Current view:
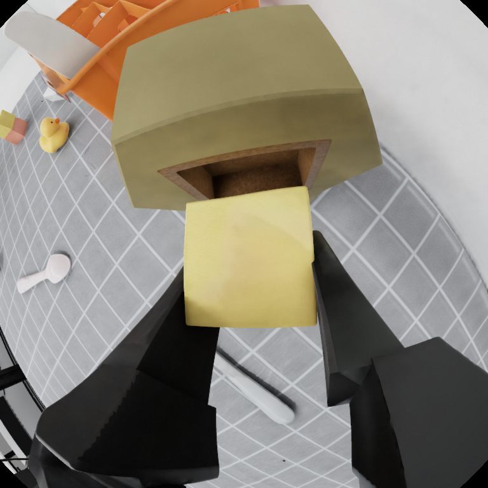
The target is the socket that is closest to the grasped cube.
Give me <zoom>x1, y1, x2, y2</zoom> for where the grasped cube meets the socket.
<zoom>90, 70, 380, 360</zoom>
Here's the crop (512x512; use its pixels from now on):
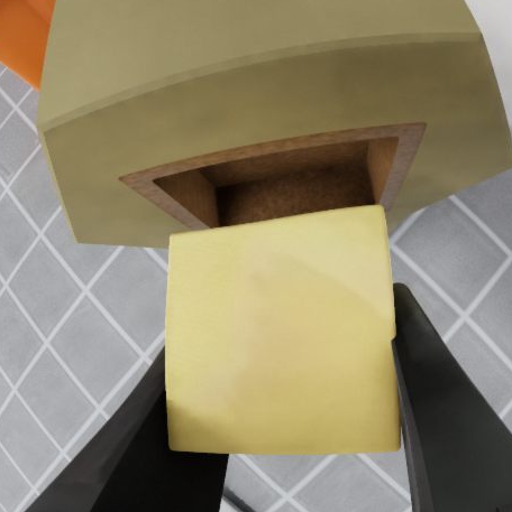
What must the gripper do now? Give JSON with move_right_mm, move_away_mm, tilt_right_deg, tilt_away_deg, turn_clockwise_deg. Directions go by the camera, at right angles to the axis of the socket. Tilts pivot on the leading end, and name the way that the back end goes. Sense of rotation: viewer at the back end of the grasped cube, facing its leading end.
{"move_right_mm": 0.5, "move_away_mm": -0.2, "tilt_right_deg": 6, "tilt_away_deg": 8, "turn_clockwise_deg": 7}
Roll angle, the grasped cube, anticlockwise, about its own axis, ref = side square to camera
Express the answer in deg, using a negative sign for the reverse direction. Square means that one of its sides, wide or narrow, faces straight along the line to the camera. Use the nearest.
12
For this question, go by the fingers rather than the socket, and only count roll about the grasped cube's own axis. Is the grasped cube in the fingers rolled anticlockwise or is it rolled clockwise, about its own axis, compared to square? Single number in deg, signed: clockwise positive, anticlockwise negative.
0
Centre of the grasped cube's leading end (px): (296, 251)
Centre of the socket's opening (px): (289, 194)
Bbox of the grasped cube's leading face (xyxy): [168, 200, 387, 283]
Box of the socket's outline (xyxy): [149, 132, 406, 235]
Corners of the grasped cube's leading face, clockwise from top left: (168, 232), (386, 200), (387, 268), (242, 283)
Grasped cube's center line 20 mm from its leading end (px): (301, 357)
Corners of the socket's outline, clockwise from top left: (149, 180), (406, 132), (376, 209), (219, 235)
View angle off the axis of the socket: 71°
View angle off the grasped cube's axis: 71°
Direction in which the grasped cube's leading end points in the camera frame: [-0.03, -0.98, 0.20]
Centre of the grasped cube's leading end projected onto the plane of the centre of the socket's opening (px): (287, 195)
